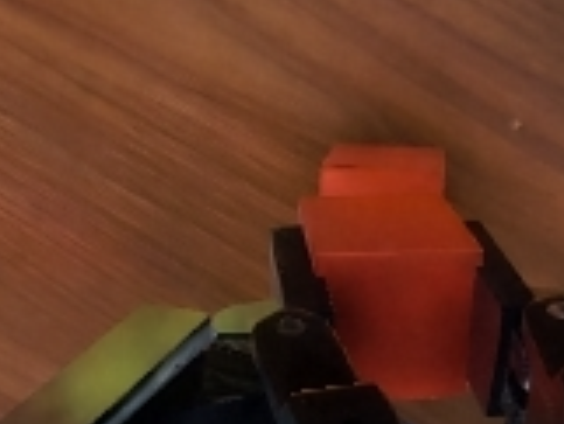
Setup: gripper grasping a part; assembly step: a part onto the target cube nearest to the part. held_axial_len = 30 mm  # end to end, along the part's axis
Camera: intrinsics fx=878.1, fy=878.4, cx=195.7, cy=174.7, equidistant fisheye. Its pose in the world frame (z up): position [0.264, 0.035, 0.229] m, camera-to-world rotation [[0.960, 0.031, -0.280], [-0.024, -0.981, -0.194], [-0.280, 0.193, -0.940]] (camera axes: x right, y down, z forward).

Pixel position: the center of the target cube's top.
(379, 229)
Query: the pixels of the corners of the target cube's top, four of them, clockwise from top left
(319, 164), (444, 169), (437, 293), (317, 286)
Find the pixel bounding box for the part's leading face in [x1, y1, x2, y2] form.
[294, 192, 441, 327]
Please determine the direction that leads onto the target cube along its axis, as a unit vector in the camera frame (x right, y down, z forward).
[0.28, -0.19, 0.94]
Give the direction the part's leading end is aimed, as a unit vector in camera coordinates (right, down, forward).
[0.01, -0.29, 0.96]
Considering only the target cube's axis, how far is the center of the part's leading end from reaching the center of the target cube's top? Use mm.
Unclear at this size: probably 9 to 31 mm. A closer look would help.
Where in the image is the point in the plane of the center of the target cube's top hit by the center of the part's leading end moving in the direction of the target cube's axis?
(378, 226)
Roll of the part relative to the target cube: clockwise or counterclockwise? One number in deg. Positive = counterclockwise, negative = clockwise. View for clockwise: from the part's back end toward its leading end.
0
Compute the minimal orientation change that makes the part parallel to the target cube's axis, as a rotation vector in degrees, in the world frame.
[-6, -15, 0]
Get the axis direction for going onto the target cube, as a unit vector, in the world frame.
[0.00, 0.00, -1.00]
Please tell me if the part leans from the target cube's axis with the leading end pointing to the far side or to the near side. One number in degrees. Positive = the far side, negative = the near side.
-1
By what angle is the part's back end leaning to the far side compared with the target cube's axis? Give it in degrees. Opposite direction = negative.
1
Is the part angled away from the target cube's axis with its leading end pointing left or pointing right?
Left
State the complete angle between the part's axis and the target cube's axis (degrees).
16 degrees
